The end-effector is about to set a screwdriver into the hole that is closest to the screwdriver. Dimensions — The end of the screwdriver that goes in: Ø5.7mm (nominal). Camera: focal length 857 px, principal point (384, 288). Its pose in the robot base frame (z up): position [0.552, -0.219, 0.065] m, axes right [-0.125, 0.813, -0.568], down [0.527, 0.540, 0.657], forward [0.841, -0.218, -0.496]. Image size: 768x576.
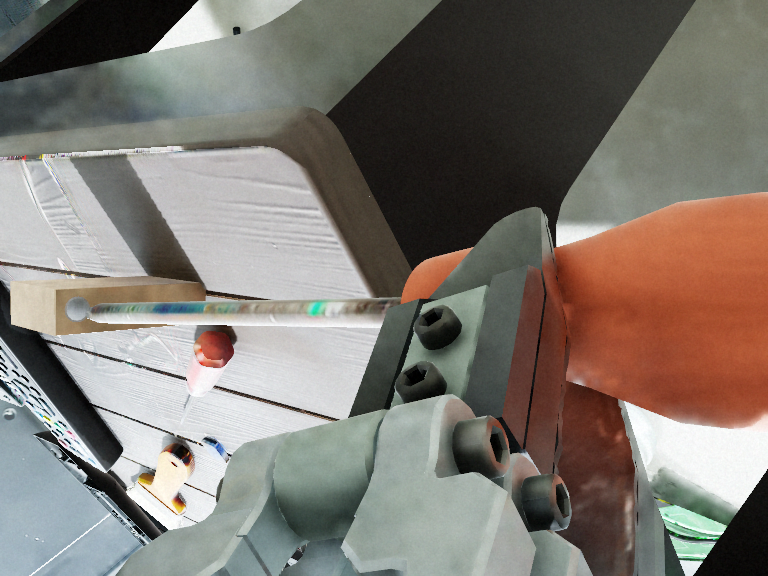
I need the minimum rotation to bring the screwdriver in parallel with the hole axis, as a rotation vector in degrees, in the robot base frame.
[2, 2, -5]
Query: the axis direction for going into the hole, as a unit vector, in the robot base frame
[0.64, -0.77, 0.00]
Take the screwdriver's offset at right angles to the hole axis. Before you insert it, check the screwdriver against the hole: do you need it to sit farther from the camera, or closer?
Closer
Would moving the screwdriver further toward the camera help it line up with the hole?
Yes
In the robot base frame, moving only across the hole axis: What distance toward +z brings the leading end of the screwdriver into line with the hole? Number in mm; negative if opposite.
+0.5
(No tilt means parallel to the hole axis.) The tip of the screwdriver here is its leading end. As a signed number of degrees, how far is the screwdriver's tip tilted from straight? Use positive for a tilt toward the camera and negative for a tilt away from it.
-3°
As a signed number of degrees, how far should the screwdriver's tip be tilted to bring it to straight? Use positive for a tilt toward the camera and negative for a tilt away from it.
+3°
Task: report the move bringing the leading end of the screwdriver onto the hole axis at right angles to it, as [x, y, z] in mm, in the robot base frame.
[-1.2, -1.0, 0.5]
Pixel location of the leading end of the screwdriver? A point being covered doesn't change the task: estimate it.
(86, 313)
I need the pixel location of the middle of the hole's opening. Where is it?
(77, 309)
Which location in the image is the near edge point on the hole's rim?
(66, 307)
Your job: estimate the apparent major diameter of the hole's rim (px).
23 px
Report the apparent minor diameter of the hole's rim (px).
21 px
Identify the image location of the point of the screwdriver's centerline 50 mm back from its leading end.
(171, 313)
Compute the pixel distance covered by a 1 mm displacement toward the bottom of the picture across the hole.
3.4
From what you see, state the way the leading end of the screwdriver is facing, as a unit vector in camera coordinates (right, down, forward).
[-0.69, 0.02, 0.73]
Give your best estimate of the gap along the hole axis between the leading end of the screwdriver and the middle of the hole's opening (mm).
3.0 mm
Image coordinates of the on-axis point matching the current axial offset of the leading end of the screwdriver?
(82, 310)
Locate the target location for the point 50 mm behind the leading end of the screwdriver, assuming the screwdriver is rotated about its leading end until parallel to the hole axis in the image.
(175, 332)
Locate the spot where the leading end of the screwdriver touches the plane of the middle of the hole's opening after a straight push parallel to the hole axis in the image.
(81, 312)
